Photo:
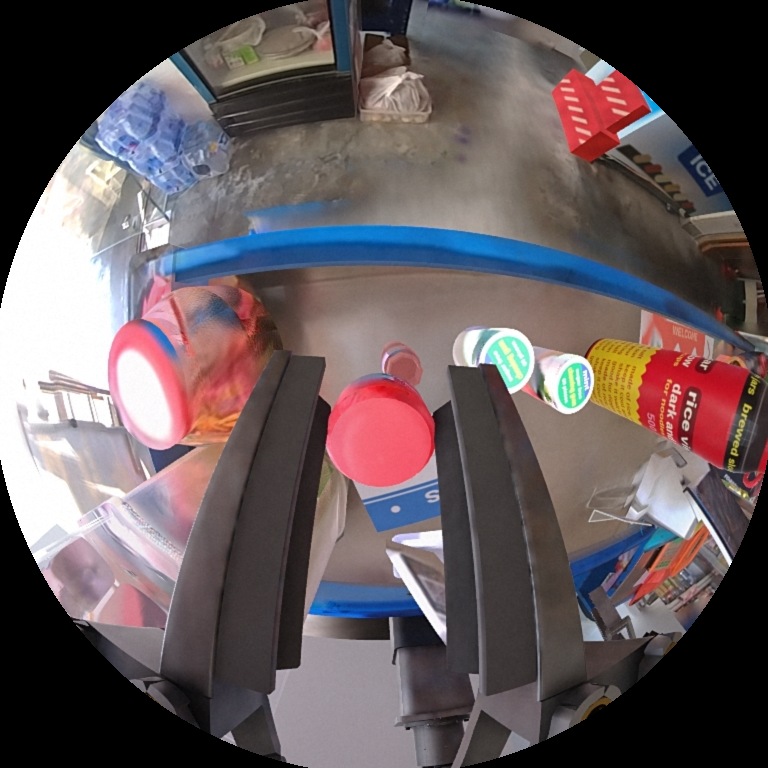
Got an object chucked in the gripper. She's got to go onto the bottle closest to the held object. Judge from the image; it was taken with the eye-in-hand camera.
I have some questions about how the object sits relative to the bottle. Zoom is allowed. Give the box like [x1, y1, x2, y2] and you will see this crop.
[280, 310, 460, 490]
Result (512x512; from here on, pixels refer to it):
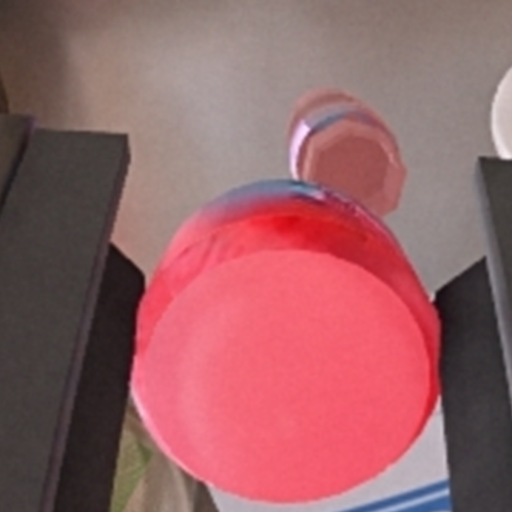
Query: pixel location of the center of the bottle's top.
x=356, y=179
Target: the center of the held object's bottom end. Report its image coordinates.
x=284, y=307
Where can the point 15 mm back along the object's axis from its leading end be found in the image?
x=286, y=365
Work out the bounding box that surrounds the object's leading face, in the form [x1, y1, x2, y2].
[153, 177, 414, 421]
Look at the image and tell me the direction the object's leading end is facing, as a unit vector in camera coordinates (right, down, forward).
[-0.02, -0.24, 0.97]
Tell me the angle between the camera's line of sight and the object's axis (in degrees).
21
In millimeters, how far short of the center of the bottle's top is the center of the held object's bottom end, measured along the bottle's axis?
Hard to tell when looking along the axis: about 79 to 98 mm. A look from the side would help.
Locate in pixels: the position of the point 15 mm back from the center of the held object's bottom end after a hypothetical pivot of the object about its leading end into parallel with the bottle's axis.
x=287, y=364
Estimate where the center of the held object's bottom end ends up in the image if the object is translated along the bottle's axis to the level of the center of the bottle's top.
x=278, y=162
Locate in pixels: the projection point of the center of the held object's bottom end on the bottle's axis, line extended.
x=442, y=335
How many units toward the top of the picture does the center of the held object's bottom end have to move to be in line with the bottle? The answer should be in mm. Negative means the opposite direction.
-4
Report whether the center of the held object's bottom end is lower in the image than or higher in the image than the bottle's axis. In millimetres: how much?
4 mm higher
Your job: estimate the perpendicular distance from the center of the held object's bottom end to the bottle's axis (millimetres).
18
